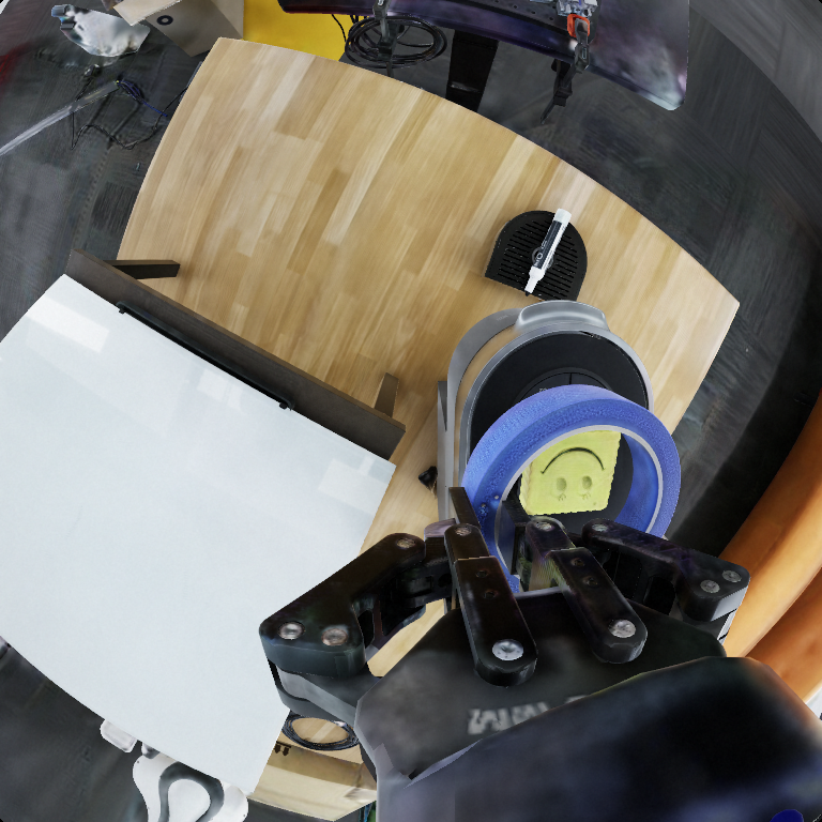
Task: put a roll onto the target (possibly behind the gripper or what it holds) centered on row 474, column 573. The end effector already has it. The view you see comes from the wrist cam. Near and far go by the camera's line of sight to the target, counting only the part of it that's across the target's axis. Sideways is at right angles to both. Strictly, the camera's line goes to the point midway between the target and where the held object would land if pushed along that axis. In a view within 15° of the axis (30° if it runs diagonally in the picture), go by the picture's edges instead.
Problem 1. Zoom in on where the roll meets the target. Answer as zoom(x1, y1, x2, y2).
zoom(440, 280, 770, 610)
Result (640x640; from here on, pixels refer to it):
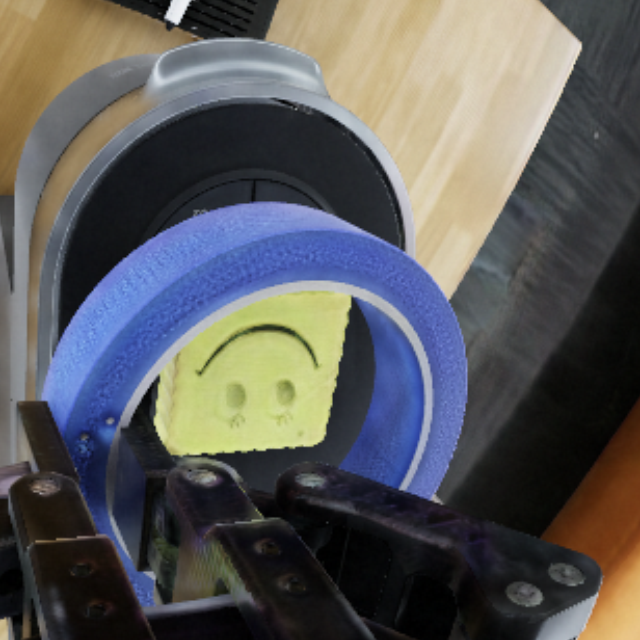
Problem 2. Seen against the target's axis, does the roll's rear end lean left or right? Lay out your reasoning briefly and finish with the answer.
Leading end at [243, 408]
20 mm back along its center line: [274, 447]
If it were straight, that would be at [270, 451]
The difference has a component of 6.0 px right
At about 4.44 px/mm, that's 6.0 / 4.44 = 1.4 mm
Its rear end leans asin(1.4 / 20) = 4° that way, so its leading end points left
Final answer: right
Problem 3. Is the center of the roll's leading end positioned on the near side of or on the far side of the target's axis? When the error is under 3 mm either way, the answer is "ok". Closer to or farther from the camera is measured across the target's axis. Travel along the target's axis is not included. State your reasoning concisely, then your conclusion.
Leading end at [243, 408], target at [259, 376]
Gap along the axis ≈ 22.1 mm
Pushed straight on, it lands at [217, 367]
Its miss has a component of 31.6 px to the near side
Scale that way ≈ 2.99 px/mm
Offset = 31.6 / 2.99 = 10.6 mm
Final answer: near side
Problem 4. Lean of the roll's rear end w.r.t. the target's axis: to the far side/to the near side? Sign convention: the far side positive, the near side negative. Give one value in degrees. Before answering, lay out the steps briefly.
Leading end at [243, 408]
20 mm back along its center line: [274, 447]
If it were straight, that would be at [270, 451]
The difference has a component of 0.4 px to the near side
At about 3.32 px/mm, that's 0.4 / 3.32 = 0.1 mm
Its rear end leans asin(0.1 / 20) = 0° that way
Final answer: 0
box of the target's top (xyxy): [162, 289, 355, 458]
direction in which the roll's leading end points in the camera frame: [-0.02, -0.27, 0.96]
